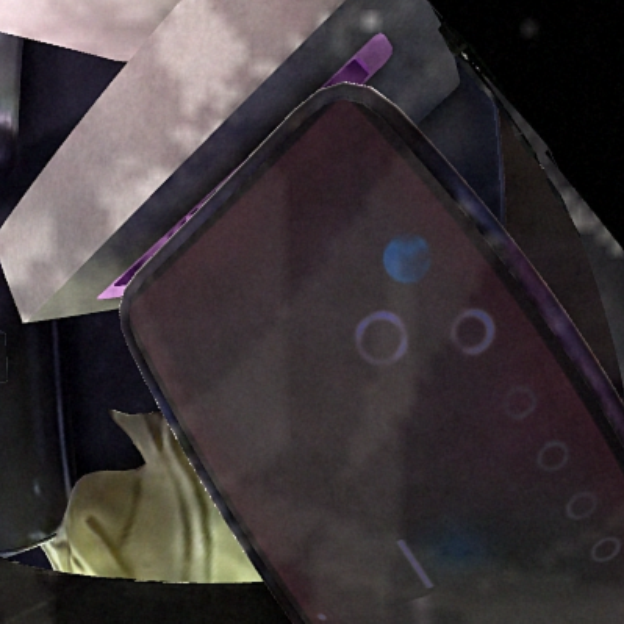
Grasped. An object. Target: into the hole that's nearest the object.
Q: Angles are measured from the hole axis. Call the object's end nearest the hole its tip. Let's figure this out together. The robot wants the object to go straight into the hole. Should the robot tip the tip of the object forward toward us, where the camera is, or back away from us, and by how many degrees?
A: Forward toward us, 4 degrees.
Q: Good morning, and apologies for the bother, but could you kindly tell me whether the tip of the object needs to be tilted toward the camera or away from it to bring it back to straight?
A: Toward
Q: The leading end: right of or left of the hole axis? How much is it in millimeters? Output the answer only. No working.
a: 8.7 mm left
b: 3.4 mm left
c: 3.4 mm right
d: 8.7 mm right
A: b
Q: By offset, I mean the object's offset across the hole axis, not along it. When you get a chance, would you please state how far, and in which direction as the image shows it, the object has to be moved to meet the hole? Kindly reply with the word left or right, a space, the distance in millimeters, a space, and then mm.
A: right 3.4 mm
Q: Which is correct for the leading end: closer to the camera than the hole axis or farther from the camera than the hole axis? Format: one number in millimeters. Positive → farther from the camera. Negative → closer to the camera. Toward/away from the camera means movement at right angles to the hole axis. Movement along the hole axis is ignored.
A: -4.3
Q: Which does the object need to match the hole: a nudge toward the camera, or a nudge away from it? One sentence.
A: It needs a nudge away from the camera.
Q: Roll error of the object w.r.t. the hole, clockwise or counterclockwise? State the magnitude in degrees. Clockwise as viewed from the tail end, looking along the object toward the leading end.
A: counterclockwise, 1°
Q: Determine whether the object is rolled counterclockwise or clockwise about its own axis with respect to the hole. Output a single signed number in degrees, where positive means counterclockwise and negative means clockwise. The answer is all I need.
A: 1
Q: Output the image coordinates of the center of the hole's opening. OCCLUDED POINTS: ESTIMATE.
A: (231, 190)
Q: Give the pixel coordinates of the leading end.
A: (218, 199)
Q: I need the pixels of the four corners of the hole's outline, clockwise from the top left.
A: (110, 287), (357, 55), (372, 72), (141, 283)
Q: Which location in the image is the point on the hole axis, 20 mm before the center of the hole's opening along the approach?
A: (280, 265)
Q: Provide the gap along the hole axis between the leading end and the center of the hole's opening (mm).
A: 1.8 mm
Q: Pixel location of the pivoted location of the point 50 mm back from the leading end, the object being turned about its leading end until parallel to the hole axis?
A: (350, 406)
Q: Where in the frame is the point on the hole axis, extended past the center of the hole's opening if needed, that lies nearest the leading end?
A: (235, 196)
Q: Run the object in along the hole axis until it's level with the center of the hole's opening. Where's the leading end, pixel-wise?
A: (214, 192)
